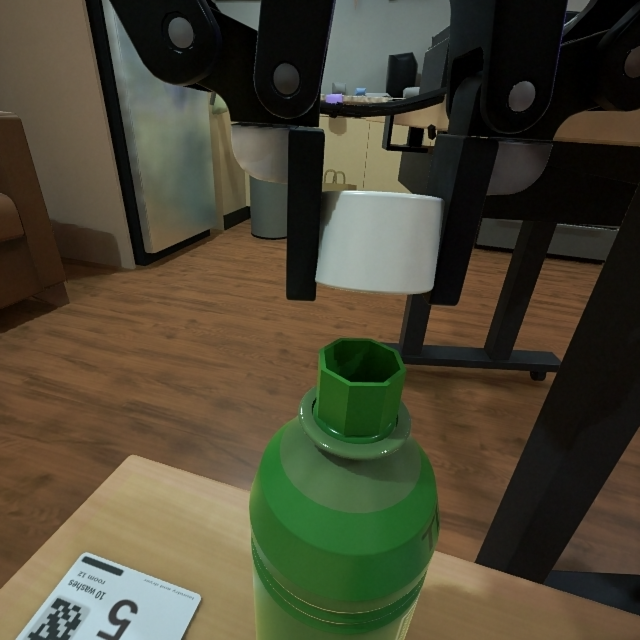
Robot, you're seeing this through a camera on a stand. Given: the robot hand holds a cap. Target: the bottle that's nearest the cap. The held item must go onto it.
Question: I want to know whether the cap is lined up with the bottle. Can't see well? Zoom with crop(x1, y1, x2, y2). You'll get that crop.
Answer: crop(230, 170, 500, 440)
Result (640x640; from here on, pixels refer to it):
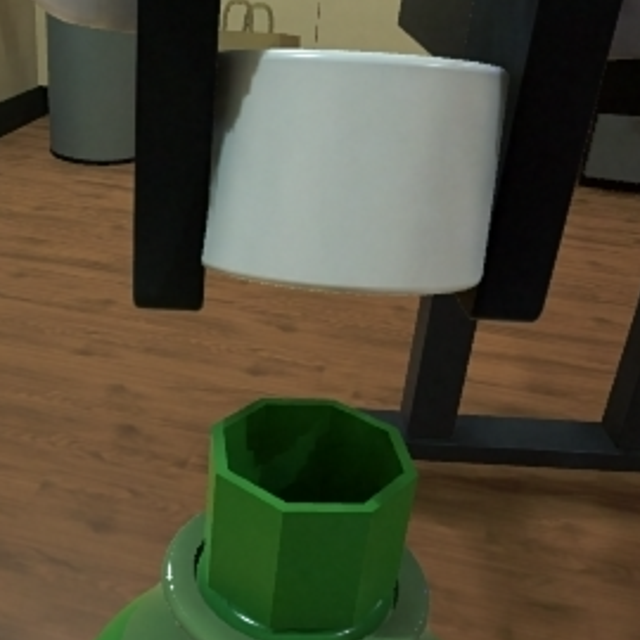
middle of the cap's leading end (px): (333, 268)
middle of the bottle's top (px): (311, 449)
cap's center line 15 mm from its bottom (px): (348, 121)
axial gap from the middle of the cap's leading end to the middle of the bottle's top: 22.7 mm
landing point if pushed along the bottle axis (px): (310, 448)
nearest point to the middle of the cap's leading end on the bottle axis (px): (334, 269)
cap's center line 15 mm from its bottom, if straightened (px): (352, 125)
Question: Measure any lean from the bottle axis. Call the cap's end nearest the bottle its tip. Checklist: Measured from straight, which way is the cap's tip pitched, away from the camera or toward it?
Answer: The tip is pitched 13.2° toward the camera.
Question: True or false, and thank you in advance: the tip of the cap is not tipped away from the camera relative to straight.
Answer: True
